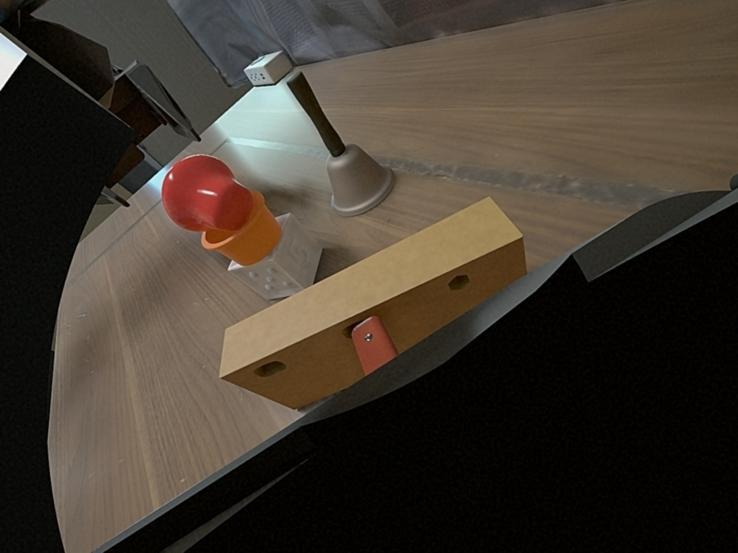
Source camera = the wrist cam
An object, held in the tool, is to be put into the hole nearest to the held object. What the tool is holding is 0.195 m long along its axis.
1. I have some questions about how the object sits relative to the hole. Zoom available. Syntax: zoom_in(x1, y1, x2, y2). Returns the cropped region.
zoom_in(300, 270, 430, 400)
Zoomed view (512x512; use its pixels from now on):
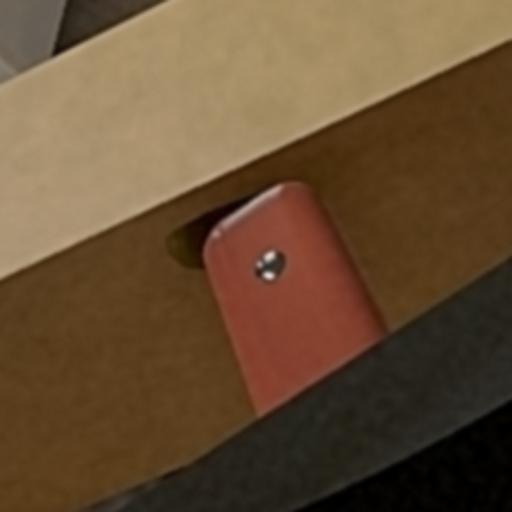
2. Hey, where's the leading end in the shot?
(261, 218)
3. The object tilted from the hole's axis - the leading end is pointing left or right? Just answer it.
Left
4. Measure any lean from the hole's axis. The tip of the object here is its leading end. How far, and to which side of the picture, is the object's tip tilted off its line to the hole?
6° to the left
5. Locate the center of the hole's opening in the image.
(230, 231)
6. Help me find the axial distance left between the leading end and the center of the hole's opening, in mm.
3.7 mm
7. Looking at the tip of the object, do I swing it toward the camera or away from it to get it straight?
Toward
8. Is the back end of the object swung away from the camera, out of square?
No
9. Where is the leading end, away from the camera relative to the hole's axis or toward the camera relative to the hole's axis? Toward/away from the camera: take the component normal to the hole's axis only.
Toward
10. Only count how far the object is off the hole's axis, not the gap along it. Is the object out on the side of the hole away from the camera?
No
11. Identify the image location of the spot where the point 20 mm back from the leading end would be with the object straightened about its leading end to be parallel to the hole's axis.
(294, 357)
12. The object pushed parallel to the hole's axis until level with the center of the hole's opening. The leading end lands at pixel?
(255, 194)
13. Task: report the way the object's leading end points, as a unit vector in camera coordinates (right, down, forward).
[-0.28, -0.50, 0.82]
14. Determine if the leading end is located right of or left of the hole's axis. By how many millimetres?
Right, 4.4 mm
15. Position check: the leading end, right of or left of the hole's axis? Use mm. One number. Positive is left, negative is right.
-4.4
